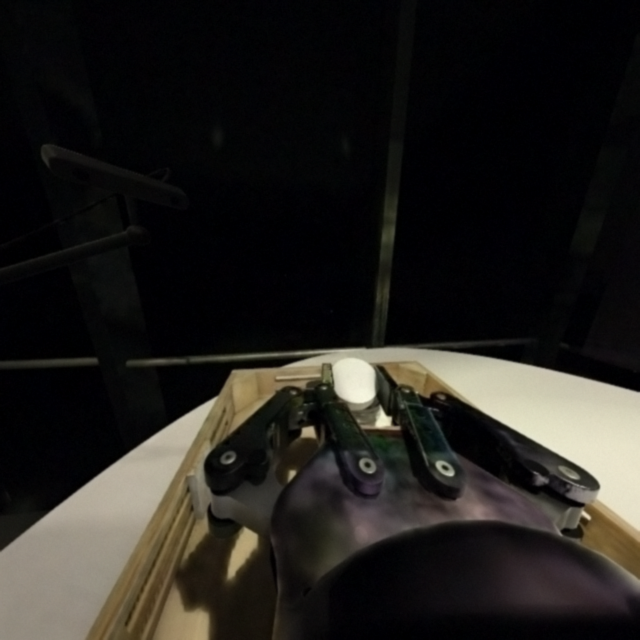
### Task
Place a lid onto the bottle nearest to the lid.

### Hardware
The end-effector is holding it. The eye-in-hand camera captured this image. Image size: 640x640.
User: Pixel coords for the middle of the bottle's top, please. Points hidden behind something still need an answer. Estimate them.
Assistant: (359, 395)
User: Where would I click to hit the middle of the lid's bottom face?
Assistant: (351, 385)
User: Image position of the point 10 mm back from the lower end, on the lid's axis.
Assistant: (353, 379)
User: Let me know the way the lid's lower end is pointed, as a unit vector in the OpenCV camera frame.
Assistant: [-0.03, 0.72, 0.69]
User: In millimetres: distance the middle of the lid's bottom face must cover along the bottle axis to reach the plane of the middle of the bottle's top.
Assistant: 11.2 mm
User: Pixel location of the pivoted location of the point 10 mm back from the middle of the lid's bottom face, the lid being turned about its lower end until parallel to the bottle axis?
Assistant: (352, 375)
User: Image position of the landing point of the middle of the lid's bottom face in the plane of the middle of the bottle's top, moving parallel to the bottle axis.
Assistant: (351, 397)
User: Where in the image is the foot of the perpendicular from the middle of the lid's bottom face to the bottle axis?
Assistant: (361, 383)
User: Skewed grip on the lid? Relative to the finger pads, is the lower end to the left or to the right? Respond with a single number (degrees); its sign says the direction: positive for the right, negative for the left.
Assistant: 0
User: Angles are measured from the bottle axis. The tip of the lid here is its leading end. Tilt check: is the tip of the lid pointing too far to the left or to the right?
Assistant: left
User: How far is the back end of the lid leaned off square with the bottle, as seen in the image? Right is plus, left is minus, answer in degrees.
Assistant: 7°
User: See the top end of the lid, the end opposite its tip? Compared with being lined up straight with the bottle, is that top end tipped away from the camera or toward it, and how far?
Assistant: Toward the camera, 27 degrees.
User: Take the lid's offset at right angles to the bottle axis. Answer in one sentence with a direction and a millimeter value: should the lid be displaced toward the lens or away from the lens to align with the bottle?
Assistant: It should be displaced 4.8 mm away from the lens.
